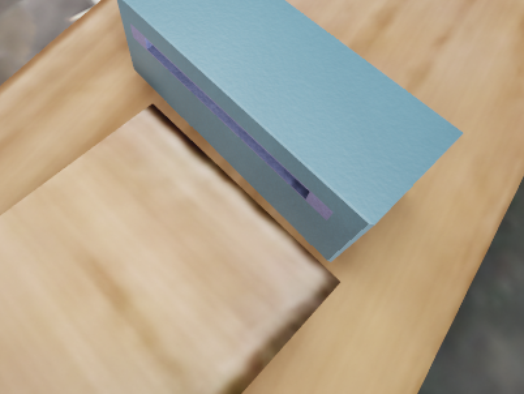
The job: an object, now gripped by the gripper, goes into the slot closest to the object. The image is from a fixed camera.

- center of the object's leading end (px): (235, 184)
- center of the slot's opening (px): (218, 112)
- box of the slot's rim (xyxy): [144, 37, 309, 199]
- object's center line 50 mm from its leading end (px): (58, 339)
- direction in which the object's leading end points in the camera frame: [0.74, -0.60, 0.32]
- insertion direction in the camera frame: [0.75, -0.59, 0.30]
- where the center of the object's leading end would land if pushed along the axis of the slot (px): (272, 152)
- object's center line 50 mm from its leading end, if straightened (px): (57, 336)
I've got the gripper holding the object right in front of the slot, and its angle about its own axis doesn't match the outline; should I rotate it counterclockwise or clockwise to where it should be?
Rotate it 3° clockwise.
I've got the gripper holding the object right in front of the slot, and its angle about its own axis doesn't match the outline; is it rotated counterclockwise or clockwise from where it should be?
It's rotated 3° counterclockwise from where it should be.
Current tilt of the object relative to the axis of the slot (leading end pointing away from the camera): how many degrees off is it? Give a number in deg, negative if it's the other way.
1
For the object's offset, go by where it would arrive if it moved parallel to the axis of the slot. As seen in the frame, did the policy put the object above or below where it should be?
Below
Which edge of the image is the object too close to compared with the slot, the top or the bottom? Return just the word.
bottom
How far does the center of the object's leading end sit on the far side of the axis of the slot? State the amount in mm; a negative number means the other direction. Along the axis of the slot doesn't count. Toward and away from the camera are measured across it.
-10.9
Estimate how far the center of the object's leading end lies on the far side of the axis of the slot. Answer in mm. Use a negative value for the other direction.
-10.9
